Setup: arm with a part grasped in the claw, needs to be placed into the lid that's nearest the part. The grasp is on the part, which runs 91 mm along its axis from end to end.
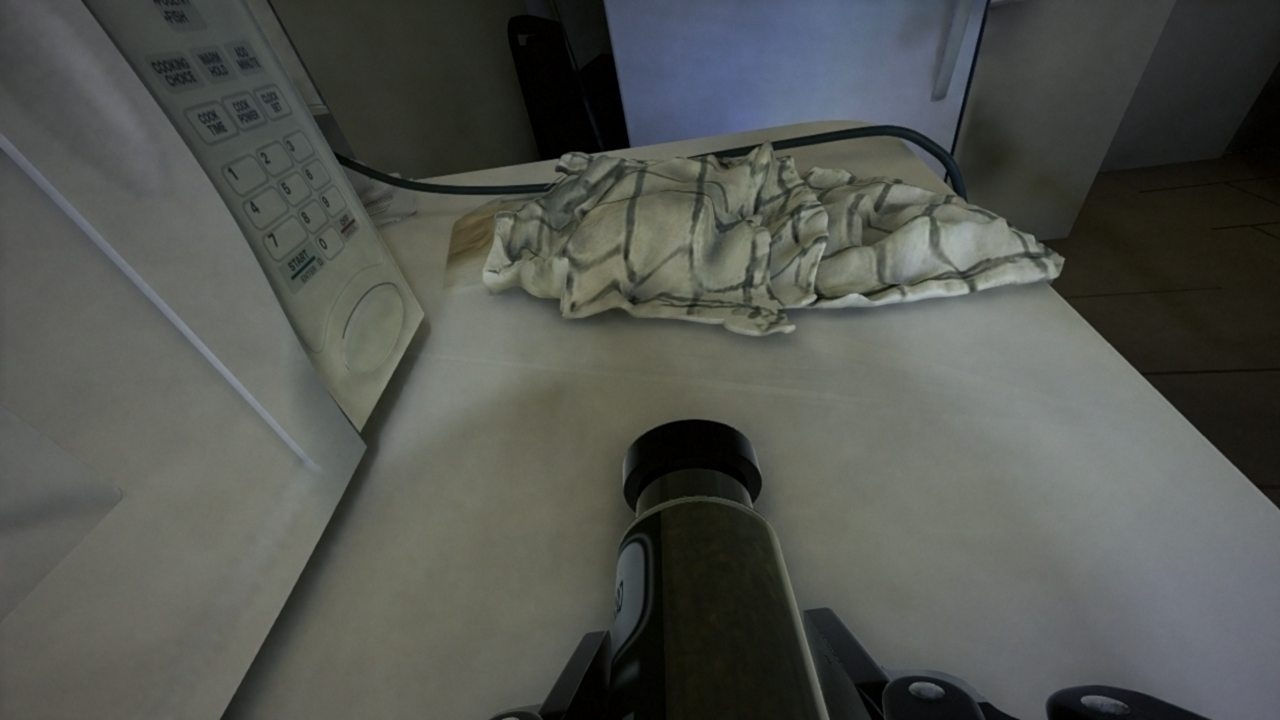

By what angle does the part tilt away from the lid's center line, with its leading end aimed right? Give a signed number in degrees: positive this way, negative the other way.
1

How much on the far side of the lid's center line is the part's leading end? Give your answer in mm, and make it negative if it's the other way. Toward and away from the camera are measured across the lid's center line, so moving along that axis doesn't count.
-3.1

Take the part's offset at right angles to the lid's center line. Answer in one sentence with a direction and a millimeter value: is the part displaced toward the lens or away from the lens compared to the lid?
It is displaced 3.1 mm toward the lens.

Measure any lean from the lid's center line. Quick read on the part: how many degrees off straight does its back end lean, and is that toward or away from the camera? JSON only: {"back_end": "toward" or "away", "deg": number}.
{"back_end": "toward", "deg": 9}

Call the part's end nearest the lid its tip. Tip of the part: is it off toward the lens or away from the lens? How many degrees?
Away from the lens, 9°

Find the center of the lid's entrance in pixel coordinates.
(692, 491)

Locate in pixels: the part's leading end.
(693, 510)

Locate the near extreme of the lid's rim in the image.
(688, 457)

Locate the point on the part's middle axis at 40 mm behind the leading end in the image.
(708, 651)

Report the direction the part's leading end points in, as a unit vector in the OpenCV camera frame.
[0.02, -0.52, 0.85]

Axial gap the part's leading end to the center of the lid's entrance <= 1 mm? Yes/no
No

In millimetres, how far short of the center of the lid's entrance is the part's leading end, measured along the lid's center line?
8.3 mm

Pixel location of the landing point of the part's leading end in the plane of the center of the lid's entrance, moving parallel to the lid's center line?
(690, 486)

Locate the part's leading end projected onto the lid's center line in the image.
(695, 515)

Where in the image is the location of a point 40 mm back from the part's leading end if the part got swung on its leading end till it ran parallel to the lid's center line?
(712, 663)

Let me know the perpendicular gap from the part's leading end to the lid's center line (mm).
3.1 mm
